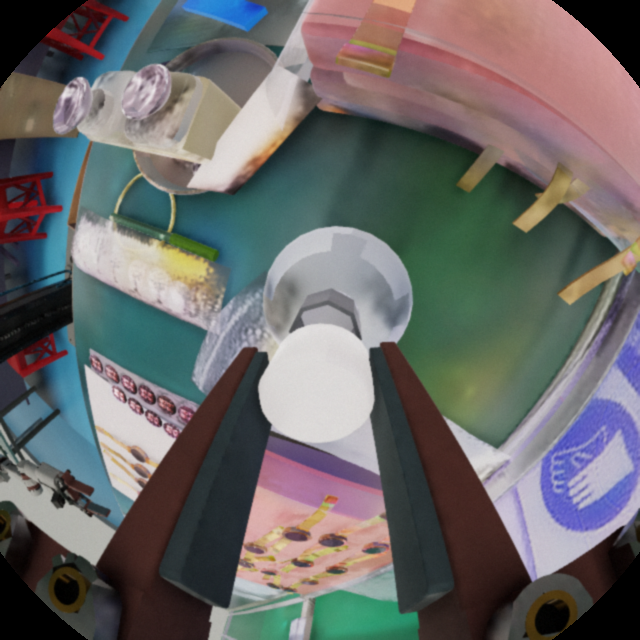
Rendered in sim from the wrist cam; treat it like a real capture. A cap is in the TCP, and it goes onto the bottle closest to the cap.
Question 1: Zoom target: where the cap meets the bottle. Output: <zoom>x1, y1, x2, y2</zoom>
<zoom>240, 270, 400, 430</zoom>
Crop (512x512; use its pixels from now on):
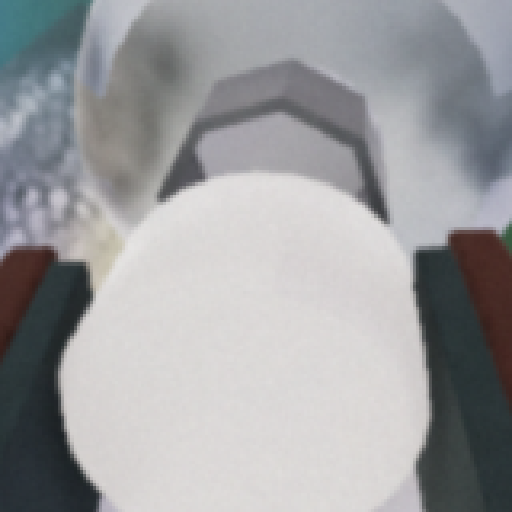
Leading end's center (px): x=262, y=313
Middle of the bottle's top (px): x=273, y=209
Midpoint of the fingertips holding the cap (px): x=254, y=357
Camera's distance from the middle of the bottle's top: 8.7 cm
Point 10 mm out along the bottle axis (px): x=263, y=254
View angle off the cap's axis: 32°
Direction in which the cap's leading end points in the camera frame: [0.04, -0.37, 0.93]
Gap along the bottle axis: 11 mm
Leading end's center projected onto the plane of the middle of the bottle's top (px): x=273, y=257
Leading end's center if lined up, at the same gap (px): x=262, y=260
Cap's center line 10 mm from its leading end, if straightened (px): x=249, y=375
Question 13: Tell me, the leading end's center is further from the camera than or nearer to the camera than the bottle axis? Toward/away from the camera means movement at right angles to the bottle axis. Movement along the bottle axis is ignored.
Further
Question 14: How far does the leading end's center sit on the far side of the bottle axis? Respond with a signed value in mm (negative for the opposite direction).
5
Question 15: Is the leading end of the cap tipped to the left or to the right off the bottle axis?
Left
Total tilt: 4°
